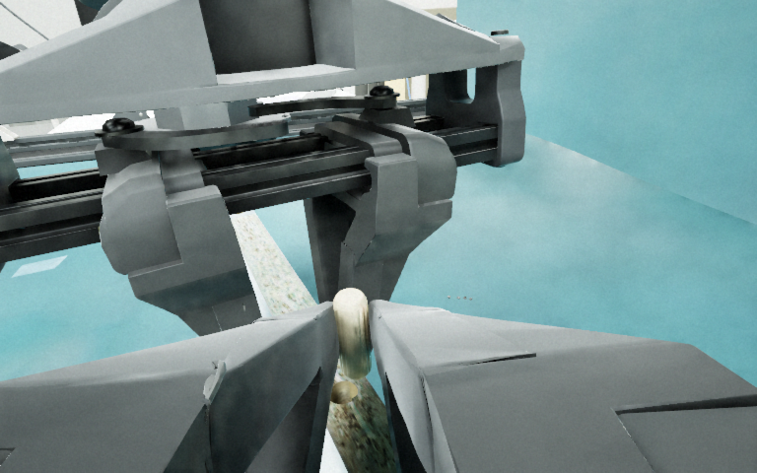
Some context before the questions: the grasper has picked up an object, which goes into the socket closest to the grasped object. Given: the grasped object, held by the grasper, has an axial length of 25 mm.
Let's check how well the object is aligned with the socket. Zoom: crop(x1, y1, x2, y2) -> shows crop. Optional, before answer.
crop(290, 253, 510, 473)
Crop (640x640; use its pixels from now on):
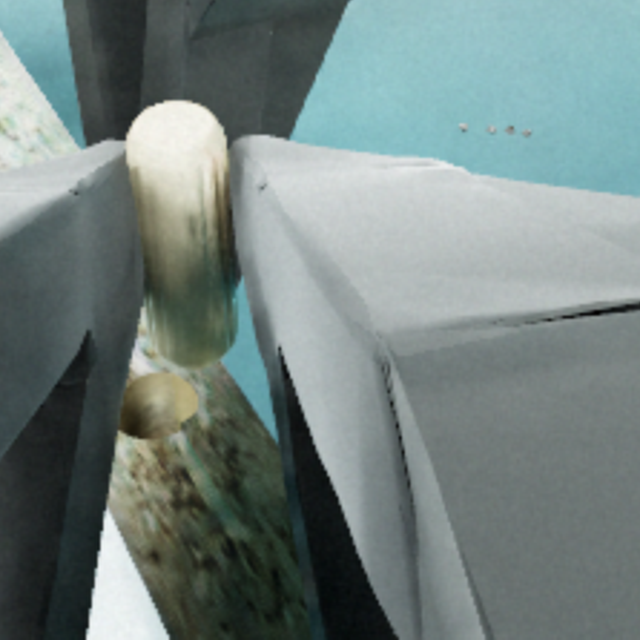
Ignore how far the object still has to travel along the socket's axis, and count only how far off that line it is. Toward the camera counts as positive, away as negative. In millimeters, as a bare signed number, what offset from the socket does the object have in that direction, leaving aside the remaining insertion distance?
1
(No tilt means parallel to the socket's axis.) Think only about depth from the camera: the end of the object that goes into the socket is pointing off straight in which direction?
Away from the camera
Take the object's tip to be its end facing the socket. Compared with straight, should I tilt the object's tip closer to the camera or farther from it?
Closer to the camera.
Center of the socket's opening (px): (154, 404)
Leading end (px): (194, 344)
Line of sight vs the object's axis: 43 degrees
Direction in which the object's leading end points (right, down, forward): [0.04, 0.85, 0.52]
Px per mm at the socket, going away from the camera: 7.9
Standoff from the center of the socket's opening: 7 mm
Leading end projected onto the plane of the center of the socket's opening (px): (200, 405)
